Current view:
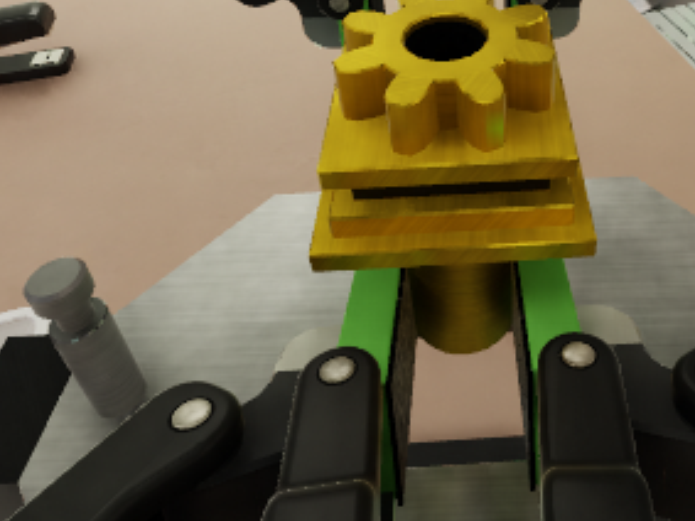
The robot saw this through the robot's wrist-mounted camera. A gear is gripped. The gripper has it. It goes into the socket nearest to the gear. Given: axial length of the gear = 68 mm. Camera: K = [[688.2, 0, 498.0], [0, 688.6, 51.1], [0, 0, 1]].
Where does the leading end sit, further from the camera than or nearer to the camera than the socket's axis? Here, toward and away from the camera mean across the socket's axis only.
further

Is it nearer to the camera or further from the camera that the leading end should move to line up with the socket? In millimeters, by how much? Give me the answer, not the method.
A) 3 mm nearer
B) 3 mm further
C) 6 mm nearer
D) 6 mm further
C

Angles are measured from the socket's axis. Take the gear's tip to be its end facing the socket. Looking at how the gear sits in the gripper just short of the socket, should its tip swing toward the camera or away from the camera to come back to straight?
Its tip should swing 3° toward the camera.

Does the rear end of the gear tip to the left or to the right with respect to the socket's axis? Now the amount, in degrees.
0°

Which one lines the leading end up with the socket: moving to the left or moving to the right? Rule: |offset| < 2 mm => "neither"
left

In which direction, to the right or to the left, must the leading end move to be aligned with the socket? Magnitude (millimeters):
3 mm left
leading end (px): [463, 305]
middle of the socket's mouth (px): [456, 373]
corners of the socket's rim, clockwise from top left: [377, 304], [535, 295], [553, 457], [359, 470]
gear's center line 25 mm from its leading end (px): [458, 225]
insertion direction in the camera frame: [0.02, 0.84, 0.55]
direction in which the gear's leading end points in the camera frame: [0.01, 0.81, 0.58]
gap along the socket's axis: 13 mm
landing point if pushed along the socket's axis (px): [466, 344]
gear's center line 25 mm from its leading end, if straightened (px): [457, 221]
